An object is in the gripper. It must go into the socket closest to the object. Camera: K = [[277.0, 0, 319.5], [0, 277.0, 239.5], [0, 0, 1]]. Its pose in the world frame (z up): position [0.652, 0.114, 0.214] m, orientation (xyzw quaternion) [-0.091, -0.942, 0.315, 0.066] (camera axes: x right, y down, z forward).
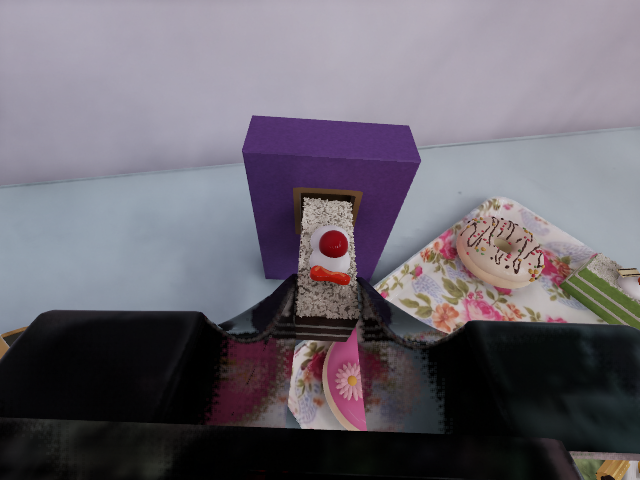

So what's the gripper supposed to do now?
Roll the object 3° anticlockwise, as seen from its rear end. Then push it straight in.
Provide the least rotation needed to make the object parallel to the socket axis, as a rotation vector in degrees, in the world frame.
[-1, 0, 0]
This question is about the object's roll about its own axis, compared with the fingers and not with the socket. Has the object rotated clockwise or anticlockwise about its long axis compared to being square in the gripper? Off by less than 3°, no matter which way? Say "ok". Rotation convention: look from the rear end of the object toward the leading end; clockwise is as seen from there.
clockwise
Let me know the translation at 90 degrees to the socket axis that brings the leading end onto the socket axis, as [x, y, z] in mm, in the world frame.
[-0.5, 0.1, 0.1]
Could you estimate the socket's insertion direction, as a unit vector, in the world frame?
[-0.22, -0.98, 0.00]
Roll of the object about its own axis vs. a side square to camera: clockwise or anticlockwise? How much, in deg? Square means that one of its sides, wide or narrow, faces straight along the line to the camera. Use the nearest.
clockwise, 7°
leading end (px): (324, 216)
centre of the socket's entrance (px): (325, 214)
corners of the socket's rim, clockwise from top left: (299, 192), (356, 195), (347, 233), (299, 230)
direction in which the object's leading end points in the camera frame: [0.01, -0.78, 0.62]
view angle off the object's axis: 46°
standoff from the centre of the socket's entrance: 1 mm
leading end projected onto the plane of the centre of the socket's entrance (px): (324, 214)
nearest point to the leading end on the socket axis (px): (325, 216)
